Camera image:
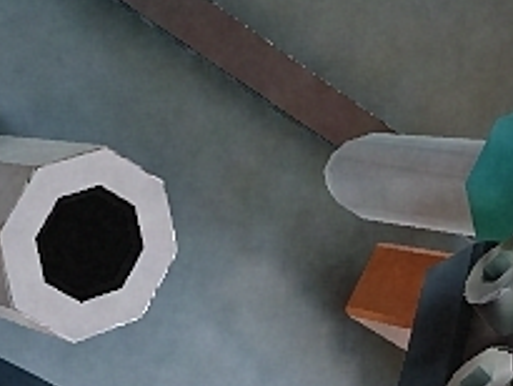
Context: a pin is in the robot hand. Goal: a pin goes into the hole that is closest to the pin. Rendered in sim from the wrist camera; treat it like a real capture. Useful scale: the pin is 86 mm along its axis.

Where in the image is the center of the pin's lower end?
(343, 172)

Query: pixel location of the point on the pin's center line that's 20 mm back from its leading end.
(431, 182)

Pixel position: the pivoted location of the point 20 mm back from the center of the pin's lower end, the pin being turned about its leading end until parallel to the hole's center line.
(442, 182)

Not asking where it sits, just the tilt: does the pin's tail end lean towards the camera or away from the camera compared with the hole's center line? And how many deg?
3.9 degrees towards

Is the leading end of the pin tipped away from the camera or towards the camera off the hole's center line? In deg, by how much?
3.9 degrees away

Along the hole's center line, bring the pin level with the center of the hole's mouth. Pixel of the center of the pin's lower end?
(240, 162)

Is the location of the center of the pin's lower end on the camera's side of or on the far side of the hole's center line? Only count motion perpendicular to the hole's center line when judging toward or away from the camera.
Far side

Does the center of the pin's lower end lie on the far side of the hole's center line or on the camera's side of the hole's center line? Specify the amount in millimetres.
18.3 mm to the far side

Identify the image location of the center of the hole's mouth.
(90, 243)

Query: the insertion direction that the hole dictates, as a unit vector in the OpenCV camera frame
[-0.61, 0.07, 0.79]
